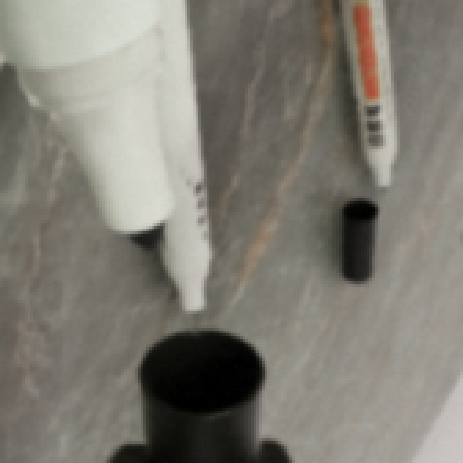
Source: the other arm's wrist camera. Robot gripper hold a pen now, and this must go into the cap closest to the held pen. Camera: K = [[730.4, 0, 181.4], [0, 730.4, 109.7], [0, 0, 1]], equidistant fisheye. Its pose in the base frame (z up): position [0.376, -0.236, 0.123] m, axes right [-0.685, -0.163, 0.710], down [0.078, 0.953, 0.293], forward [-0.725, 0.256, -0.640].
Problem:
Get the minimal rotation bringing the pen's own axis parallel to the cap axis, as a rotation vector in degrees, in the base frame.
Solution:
[-4, -1, -12]
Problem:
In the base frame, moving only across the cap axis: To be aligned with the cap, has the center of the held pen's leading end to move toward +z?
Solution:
Yes
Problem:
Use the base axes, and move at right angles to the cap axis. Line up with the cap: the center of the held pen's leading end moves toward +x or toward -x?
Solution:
-x
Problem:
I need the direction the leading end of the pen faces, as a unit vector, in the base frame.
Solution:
[-0.45, 0.89, 0.08]
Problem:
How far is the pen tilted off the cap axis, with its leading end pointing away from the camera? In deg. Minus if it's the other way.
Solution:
6
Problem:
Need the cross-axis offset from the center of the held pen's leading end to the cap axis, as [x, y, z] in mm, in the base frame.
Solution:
[-3.6, -1.0, 2.7]
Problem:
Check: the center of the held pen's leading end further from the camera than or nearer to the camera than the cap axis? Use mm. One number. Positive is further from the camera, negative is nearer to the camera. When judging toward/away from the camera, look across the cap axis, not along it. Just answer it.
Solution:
-0.6
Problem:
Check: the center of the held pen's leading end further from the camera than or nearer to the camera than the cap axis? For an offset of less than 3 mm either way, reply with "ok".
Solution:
ok
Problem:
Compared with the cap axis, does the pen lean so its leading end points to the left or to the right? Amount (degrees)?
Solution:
Right, 11°
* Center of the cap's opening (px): [201, 370]
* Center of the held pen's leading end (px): [152, 248]
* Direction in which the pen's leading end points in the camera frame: [0.22, 0.84, 0.50]
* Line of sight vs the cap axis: 45°
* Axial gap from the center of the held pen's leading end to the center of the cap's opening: 17.4 mm
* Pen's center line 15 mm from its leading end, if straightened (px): [144, 106]
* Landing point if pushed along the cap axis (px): [160, 375]
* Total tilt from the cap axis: 13°
